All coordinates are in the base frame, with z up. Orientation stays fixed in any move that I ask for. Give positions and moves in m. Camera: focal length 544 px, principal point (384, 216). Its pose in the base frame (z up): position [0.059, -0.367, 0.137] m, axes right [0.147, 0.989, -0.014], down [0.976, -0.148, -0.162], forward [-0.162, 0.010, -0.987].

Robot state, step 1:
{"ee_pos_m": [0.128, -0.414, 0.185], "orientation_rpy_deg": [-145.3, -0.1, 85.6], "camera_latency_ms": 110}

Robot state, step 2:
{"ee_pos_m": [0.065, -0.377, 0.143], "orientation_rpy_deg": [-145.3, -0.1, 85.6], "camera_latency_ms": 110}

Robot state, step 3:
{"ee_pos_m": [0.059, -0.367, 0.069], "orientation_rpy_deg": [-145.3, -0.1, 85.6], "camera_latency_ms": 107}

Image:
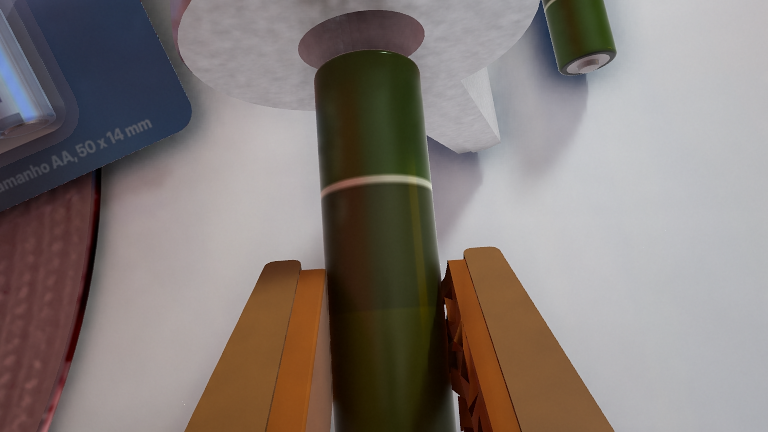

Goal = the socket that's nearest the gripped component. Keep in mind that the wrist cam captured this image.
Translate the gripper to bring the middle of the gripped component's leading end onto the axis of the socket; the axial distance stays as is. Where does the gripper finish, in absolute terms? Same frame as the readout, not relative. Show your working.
Now at [0.059, -0.367, 0.069]
Move by [0.000, 0.000, -0.001]
x: 0.059 + 0.000 = 0.059
y: -0.367 + 0.000 = -0.367
z: 0.069 - 0.001 = 0.068
Final answer: [0.059, -0.367, 0.068]
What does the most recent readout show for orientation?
[-145.3, -0.1, 85.6]
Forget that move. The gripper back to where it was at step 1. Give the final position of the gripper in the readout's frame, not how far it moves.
[0.128, -0.414, 0.185]
